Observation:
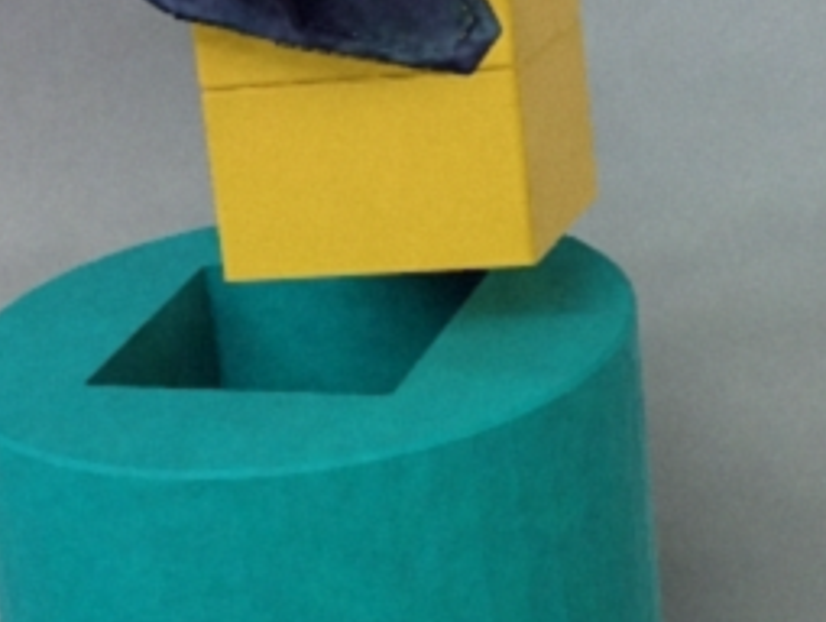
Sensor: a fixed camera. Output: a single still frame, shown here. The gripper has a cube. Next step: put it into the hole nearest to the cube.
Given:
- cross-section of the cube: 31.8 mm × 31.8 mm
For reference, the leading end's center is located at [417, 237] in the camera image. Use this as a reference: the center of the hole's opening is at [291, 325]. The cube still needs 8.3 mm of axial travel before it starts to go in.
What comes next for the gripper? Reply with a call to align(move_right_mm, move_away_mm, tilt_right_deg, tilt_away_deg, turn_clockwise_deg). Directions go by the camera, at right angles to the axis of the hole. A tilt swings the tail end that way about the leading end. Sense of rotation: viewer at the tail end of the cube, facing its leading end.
align(-14.0, 0.9, 0, -8, 5)

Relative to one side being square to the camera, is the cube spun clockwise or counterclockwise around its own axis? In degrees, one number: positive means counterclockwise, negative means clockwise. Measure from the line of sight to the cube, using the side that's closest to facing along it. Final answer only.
-16

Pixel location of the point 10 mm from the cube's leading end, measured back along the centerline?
[406, 141]

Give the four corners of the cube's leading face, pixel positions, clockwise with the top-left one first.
[223, 282], [313, 212], [599, 195], [535, 265]

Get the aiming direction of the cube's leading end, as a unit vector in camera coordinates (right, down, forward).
[0.12, 0.95, 0.28]

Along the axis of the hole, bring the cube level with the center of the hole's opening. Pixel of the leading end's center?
[425, 312]
